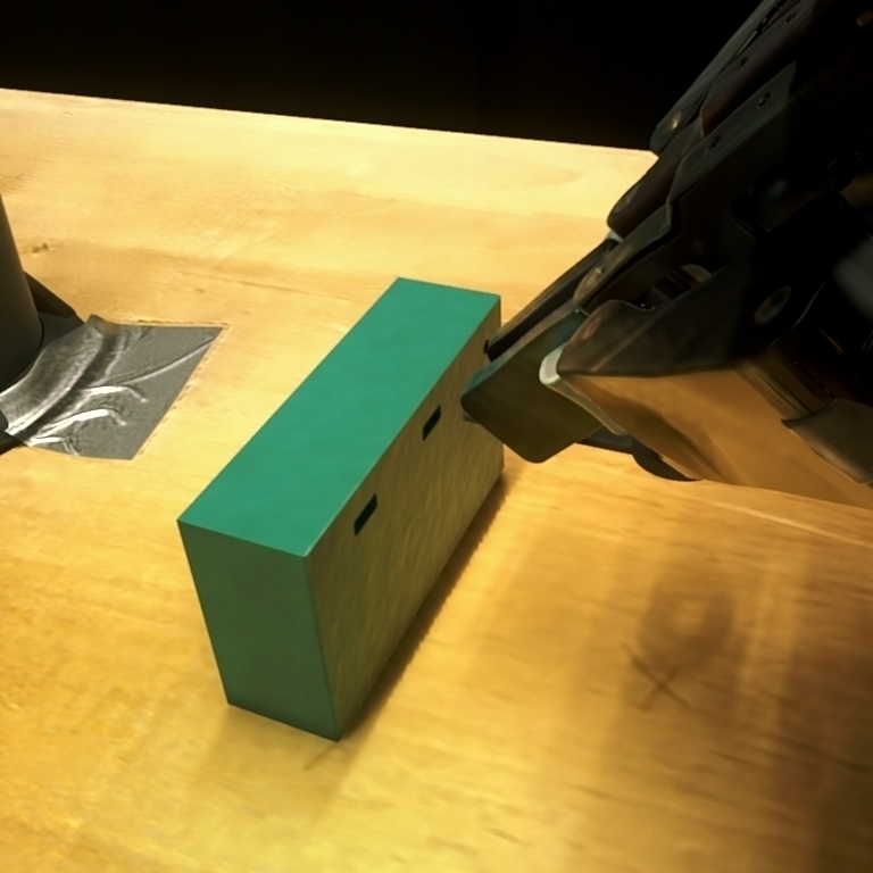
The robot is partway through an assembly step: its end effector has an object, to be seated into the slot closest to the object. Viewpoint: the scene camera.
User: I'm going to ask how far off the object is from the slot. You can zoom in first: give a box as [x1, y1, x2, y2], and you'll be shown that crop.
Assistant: [380, 350, 510, 480]
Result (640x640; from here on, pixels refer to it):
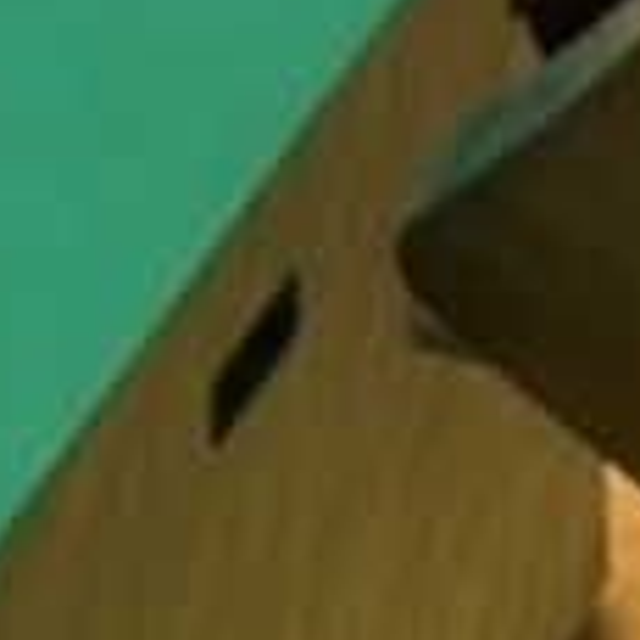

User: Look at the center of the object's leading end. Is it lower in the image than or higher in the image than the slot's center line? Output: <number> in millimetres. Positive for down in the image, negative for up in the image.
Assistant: -4.7

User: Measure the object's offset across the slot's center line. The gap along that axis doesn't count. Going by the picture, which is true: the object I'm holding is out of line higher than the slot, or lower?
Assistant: higher

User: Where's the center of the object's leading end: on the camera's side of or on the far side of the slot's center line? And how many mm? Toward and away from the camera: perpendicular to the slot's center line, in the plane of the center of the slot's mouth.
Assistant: 0.9 mm to the far side

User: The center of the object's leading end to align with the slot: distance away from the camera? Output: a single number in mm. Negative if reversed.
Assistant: -0.9
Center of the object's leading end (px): [440, 285]
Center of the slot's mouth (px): [255, 357]
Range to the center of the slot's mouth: 21.8 cm
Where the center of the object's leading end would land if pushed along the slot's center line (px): [287, 251]
